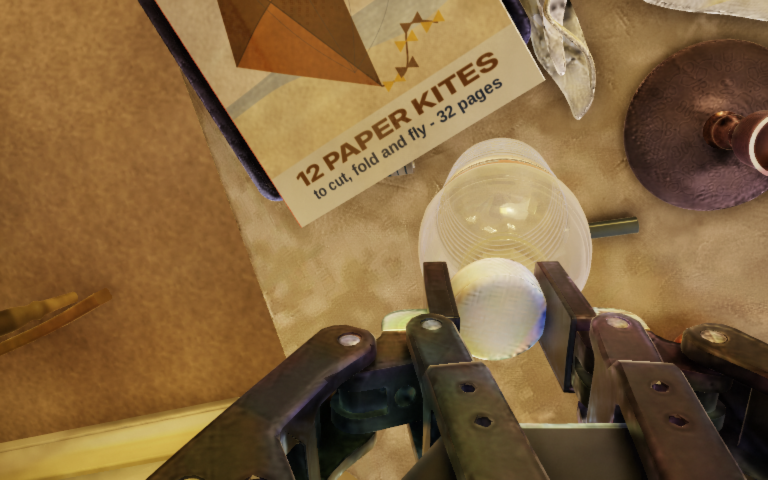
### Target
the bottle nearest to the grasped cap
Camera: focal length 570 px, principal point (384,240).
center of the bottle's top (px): (504,291)
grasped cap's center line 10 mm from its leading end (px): (497,319)
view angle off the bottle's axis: 20°
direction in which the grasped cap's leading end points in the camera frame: [0.00, -0.41, 0.91]
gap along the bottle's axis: 6.4 mm
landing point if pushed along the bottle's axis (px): (491,293)
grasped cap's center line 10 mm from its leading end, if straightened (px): (491,314)
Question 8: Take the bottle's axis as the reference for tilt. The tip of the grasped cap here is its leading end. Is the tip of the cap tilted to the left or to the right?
The tip is tilted to the left.
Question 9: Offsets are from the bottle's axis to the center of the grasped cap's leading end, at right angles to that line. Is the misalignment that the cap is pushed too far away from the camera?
Yes
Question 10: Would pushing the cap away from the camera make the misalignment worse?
Yes
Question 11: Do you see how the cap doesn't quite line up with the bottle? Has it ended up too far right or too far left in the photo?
It's ended up too far left.
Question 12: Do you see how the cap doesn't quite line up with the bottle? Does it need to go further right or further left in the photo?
It needs to go further right.
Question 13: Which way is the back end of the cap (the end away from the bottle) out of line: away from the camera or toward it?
Away from the camera
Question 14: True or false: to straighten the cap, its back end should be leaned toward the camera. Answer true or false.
true
